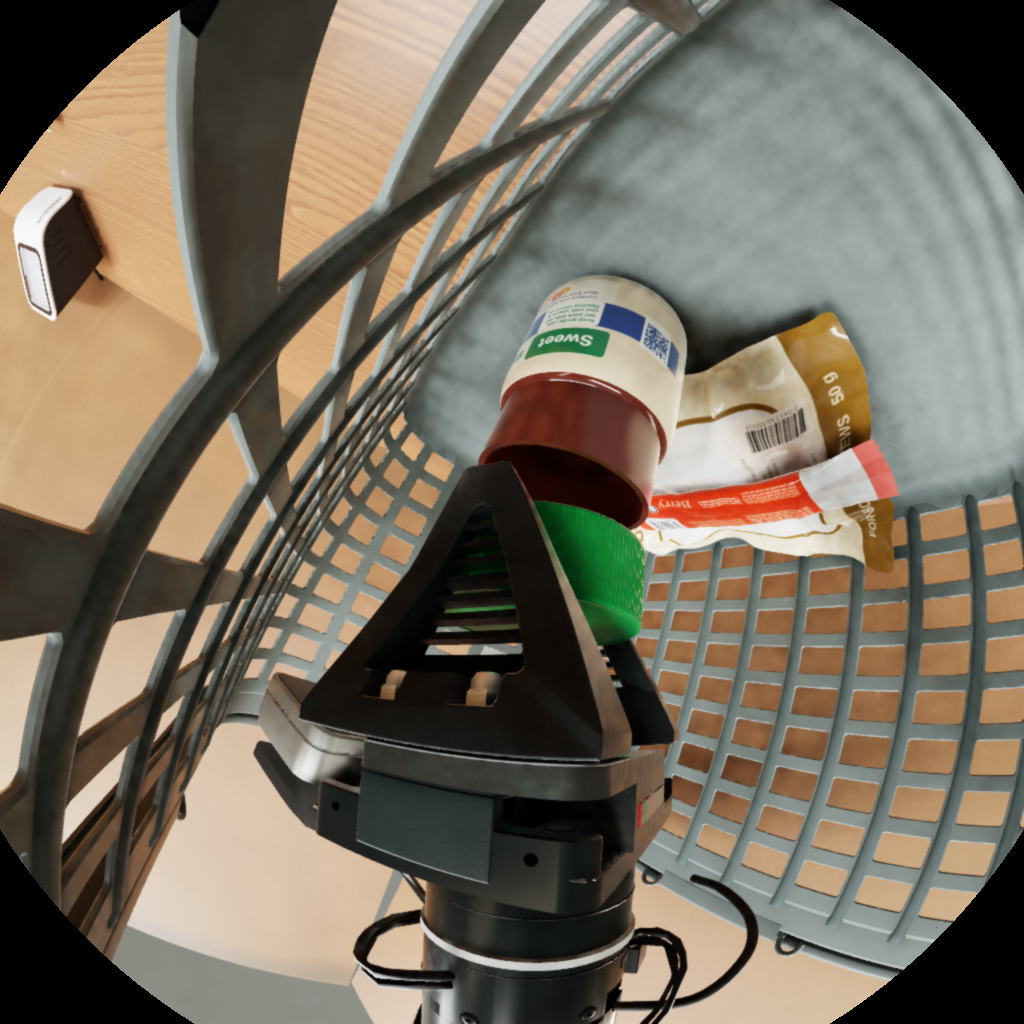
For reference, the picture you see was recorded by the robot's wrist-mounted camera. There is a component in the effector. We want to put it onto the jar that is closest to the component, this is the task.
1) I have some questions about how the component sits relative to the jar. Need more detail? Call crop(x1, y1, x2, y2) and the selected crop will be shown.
crop(330, 360, 710, 740)
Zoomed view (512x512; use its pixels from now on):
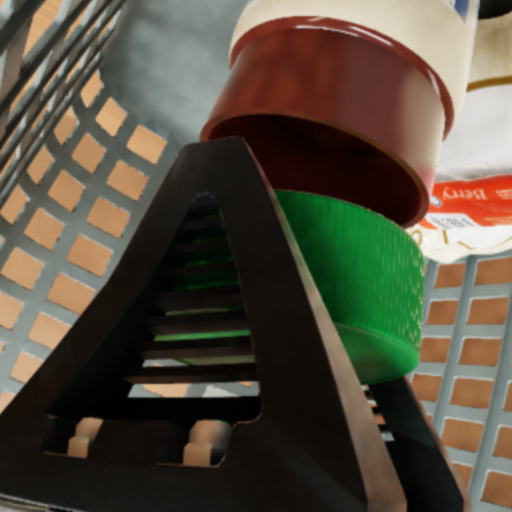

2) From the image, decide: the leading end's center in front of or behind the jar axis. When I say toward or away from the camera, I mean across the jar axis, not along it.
Behind

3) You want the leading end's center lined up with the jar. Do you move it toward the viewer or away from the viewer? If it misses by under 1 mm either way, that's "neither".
Toward

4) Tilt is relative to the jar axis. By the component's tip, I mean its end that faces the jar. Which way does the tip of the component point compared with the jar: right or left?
Left

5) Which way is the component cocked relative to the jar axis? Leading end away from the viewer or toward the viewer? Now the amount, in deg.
Away, 8°

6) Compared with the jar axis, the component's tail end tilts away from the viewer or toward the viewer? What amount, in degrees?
Toward, 8°

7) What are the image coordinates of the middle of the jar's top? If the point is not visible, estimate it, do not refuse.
x=311, y=181

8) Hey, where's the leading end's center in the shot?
x=285, y=260

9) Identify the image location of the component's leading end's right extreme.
x=416, y=280

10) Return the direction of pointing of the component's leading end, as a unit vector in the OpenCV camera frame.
[0.14, -0.86, 0.48]

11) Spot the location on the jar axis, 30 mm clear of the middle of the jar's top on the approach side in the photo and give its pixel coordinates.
x=269, y=295

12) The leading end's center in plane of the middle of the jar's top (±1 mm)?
No

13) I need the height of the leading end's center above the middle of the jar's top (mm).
19 mm

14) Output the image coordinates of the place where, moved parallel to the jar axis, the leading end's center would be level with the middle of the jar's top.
x=309, y=194
